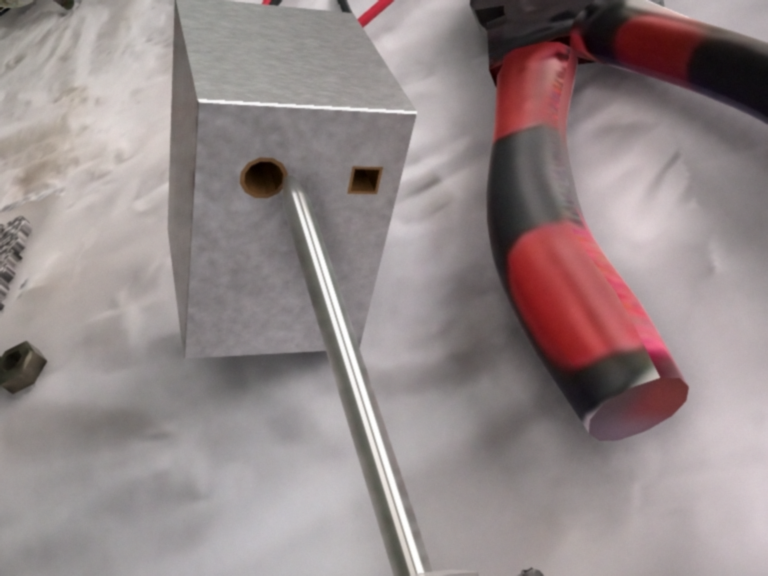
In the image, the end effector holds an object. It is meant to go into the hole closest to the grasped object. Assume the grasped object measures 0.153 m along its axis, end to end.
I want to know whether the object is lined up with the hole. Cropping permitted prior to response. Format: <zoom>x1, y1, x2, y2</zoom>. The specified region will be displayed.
<zoom>210, 110, 410, 310</zoom>
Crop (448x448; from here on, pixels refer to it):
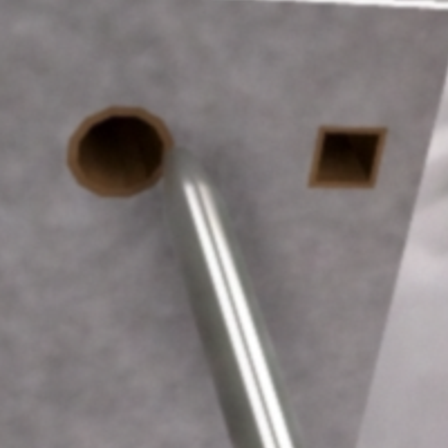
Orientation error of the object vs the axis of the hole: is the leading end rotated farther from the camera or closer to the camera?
closer
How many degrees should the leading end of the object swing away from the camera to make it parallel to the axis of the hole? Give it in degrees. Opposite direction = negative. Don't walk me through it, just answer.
9.8
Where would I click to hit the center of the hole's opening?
(120, 152)
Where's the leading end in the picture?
(177, 157)
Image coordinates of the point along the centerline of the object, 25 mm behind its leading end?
(250, 388)
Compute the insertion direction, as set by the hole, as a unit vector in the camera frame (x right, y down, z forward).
[-0.27, -0.64, 0.72]
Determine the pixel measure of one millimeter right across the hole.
12.2
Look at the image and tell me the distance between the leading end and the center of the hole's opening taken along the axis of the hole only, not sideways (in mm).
3.0 mm
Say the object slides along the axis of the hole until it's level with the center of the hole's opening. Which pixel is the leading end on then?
(170, 137)
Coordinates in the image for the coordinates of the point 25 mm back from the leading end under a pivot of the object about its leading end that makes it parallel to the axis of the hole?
(243, 346)
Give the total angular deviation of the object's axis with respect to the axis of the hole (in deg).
9.9°
